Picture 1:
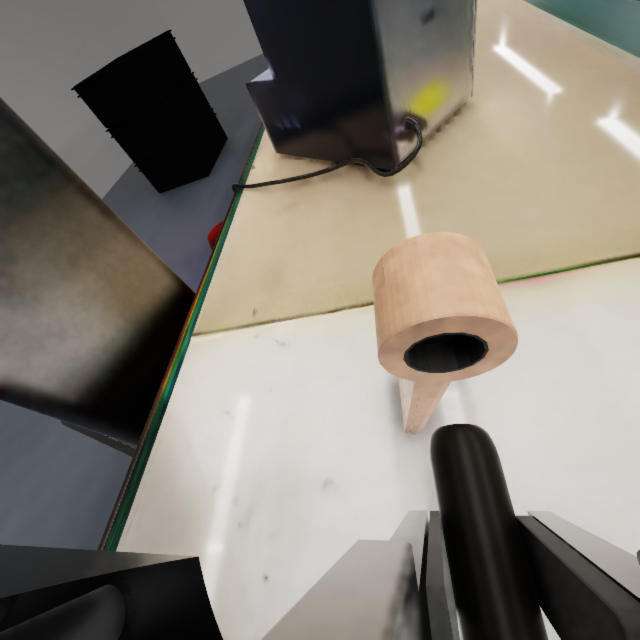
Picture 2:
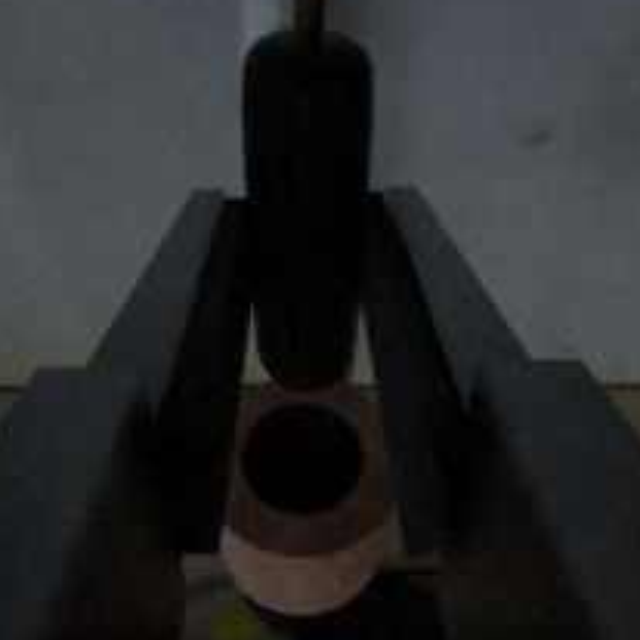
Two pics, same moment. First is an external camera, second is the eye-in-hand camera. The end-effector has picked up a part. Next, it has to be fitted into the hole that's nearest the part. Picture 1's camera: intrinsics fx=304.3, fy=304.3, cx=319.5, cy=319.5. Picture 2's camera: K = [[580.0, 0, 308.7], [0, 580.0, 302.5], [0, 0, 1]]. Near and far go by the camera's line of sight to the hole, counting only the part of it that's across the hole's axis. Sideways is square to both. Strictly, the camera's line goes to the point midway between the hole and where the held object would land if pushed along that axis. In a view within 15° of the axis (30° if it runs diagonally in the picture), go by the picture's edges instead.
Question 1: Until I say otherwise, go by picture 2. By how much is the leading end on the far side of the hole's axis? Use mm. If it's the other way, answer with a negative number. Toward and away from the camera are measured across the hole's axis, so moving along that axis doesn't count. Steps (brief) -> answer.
Picture 2: leading end at (305, 363), hole at (302, 455)
Picture 1: leading end at (457, 429), hole at (444, 354)
Let g be the gap along the axis, d the offset away from picture 2's camera, and s the offset to the right in picture 2
s ≈ 0.4 mm
In picture 2 it looks 14.7 mm out along the axis: 0.48 g + 0.88 d = 14.7
In picture 1 it looks 19.5 mm out along the axis: 0.88 g + 0.48 d - 0.04 s = 19.5
Solving: g = 18.6 mm, d = 6.6 mm
=> +6.6

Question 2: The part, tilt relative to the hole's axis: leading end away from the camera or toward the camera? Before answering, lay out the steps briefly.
Leading end at (305, 363)
50 mm back along its center line: (307, 77)
If it were straight, that would be at (308, 70)
The difference has a component of 6.5 px toward the camera
At about 4.48 px/mm, that's 6.5 / 4.48 = 1.5 mm
Its tail end leans asin(1.5 / 50) = 2° that way, so its leading end points away from the camera
=> away
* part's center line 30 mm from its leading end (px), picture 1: (490, 580)
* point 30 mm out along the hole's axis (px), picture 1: (471, 472)
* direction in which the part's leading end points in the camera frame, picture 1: [0.06, -0.78, 0.62]
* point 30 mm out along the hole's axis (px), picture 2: (303, 352)
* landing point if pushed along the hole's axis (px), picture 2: (304, 423)
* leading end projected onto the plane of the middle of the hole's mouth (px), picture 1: (443, 366)

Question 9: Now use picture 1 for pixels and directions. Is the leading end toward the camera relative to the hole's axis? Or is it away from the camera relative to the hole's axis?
away
